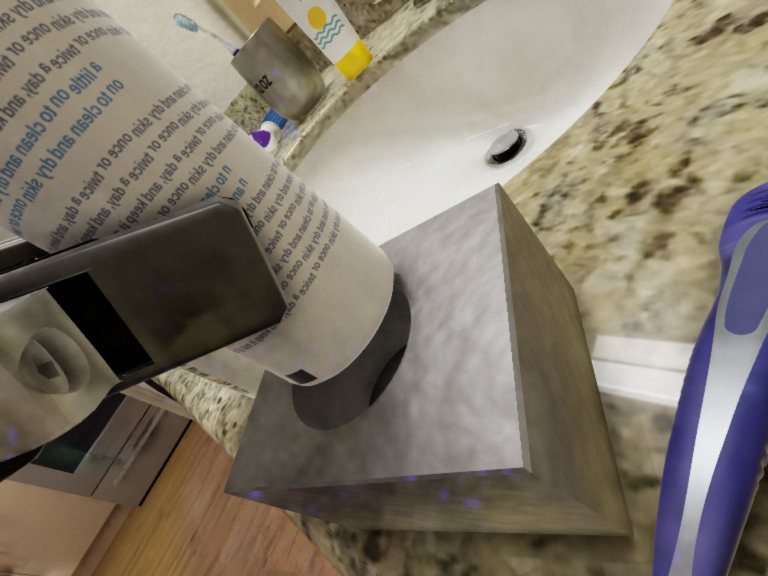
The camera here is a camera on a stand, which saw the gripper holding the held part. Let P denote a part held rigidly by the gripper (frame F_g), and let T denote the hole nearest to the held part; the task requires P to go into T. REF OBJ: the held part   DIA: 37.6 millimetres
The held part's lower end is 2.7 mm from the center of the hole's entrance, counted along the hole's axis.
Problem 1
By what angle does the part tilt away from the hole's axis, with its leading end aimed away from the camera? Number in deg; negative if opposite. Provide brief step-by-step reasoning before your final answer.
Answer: If it were straight, the part would be seen about 59° from end-on
It's seen about 64° from end-on
Its rear end leans 64 - 59 = 5° farther from the camera, so its leading end points closer to the camera
Final answer: -5

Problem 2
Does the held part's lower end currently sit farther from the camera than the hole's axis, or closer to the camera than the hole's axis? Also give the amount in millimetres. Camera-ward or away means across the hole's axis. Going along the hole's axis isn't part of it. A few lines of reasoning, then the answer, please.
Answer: Leading end at (344, 319), hole at (346, 348)
Gap along the axis ≈ 2.7 mm
Pushed straight in, it lands at (351, 324)
Its miss has a component of 8.8 px farther from the camera
Scale that way ≈ 2.27 px/mm
Offset = 8.8 / 2.27 = 3.9 mm
Final answer: 3.9 mm farther
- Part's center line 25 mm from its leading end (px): (257, 259)
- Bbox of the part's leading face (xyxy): [297, 260, 397, 387]
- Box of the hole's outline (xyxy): [292, 281, 410, 430]
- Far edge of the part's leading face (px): (320, 305)
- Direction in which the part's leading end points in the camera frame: [0.69, 0.55, 0.47]
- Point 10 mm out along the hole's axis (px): (315, 328)
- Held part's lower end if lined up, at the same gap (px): (338, 343)
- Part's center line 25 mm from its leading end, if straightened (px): (259, 260)
